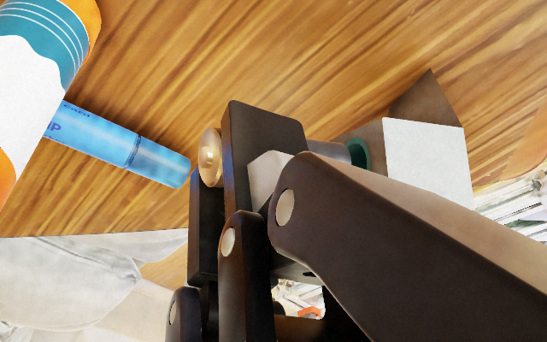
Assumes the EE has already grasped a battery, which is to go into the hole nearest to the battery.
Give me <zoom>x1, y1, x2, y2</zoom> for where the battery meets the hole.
<zoom>160, 40, 430, 310</zoom>
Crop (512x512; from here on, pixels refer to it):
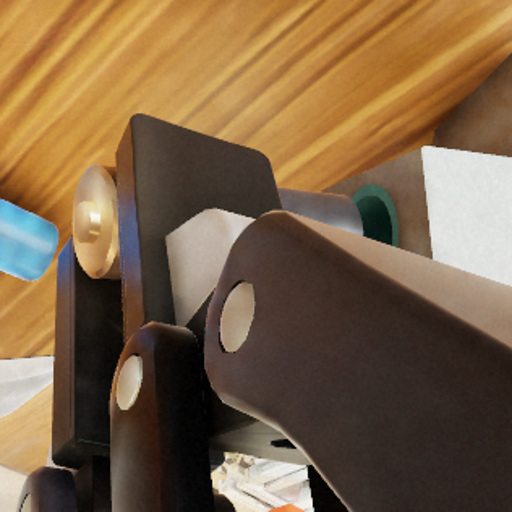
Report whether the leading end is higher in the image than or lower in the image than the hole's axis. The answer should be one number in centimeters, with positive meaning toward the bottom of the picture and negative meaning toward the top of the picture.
0.00
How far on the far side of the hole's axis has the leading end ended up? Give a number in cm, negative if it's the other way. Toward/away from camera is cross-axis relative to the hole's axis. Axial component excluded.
-0.03
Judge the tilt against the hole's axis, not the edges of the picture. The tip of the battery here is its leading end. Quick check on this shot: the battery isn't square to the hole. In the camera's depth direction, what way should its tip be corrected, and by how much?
Toward the camera, 8°
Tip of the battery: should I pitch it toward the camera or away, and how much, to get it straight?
Toward, 8°
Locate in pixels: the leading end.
(339, 239)
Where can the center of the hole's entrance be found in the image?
(367, 241)
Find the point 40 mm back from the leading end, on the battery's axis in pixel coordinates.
(142, 227)
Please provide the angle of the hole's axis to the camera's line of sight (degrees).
51°
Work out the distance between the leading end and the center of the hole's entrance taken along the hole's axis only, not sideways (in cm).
0.64 cm
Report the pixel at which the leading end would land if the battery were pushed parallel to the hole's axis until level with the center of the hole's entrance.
(368, 241)
